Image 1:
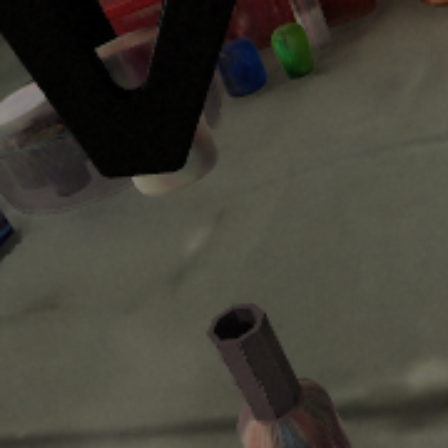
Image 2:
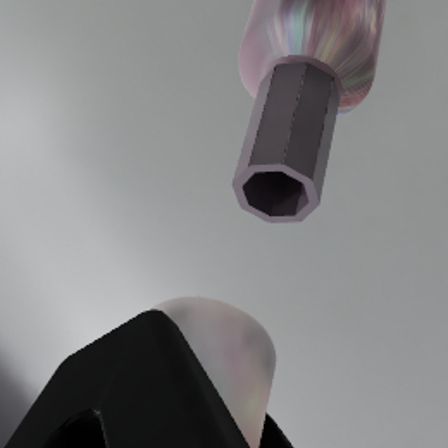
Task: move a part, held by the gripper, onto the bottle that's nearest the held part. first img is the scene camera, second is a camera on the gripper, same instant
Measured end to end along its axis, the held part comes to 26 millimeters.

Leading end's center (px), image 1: (179, 174)
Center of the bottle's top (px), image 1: (235, 323)
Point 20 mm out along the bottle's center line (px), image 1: (195, 247)
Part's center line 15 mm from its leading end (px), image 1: (147, 101)
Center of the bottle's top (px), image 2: (275, 194)
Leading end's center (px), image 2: (208, 339)
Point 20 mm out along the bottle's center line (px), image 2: (249, 303)
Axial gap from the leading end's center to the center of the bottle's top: 31.6 mm
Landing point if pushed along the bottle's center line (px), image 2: (256, 155)
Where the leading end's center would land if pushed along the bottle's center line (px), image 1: (242, 298)
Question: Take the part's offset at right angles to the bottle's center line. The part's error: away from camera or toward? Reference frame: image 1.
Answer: Away from the camera.
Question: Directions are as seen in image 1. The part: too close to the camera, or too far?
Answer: Too far
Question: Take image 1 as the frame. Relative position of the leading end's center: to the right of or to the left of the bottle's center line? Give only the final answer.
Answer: Right
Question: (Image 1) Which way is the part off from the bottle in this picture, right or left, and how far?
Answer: Right, 3.7 mm
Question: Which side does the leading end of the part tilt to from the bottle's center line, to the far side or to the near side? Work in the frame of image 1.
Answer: Near side
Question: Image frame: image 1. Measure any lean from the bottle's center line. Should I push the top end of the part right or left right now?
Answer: Left
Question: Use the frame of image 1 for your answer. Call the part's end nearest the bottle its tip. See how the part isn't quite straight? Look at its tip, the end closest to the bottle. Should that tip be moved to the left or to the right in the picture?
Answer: Right
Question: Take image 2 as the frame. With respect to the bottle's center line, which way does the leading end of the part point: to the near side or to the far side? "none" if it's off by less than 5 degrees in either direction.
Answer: none
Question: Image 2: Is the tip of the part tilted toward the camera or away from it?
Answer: away
